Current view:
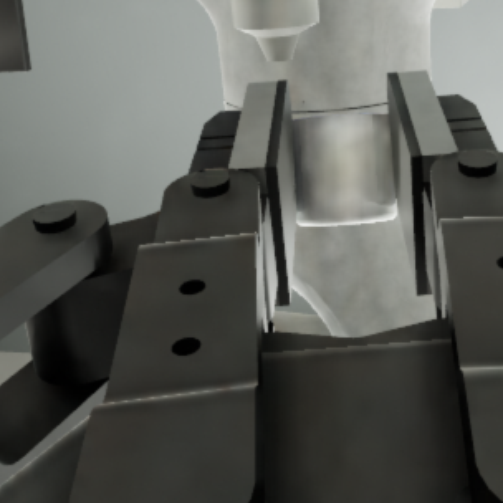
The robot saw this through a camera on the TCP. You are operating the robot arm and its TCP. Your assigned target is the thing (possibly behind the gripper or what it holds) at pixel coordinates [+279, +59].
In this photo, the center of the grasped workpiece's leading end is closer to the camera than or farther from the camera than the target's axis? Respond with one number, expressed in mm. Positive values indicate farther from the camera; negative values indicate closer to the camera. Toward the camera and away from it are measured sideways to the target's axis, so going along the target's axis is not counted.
-2.4

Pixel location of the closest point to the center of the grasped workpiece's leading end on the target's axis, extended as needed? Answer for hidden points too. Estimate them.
(284, 119)

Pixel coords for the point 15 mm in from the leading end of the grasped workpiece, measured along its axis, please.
(345, 202)

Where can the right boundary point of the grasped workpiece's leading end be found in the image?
(389, 114)

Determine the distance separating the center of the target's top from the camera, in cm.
16.2 cm

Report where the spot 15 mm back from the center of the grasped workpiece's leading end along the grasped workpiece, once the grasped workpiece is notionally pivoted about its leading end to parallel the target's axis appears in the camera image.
(345, 198)

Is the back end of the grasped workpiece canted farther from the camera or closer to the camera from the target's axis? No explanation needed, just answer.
Closer

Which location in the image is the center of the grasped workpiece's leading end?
(339, 117)

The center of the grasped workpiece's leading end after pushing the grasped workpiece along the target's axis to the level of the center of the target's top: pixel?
(335, 57)
